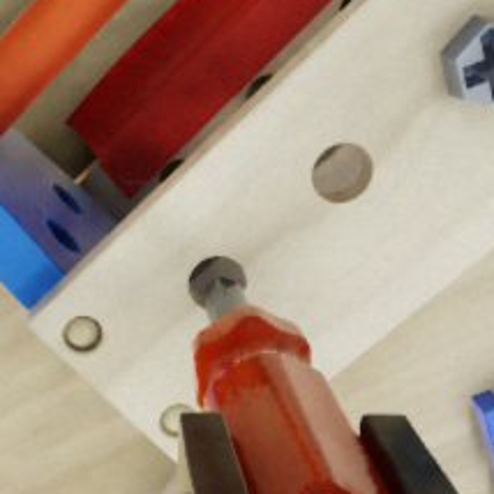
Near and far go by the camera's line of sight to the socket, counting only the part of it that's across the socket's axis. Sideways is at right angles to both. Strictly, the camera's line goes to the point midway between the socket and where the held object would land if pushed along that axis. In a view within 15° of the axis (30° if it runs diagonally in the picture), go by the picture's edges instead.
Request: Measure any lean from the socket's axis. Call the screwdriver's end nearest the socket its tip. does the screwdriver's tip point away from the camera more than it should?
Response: yes
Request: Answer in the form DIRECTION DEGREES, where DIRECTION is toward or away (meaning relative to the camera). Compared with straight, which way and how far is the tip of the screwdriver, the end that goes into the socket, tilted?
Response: away 3
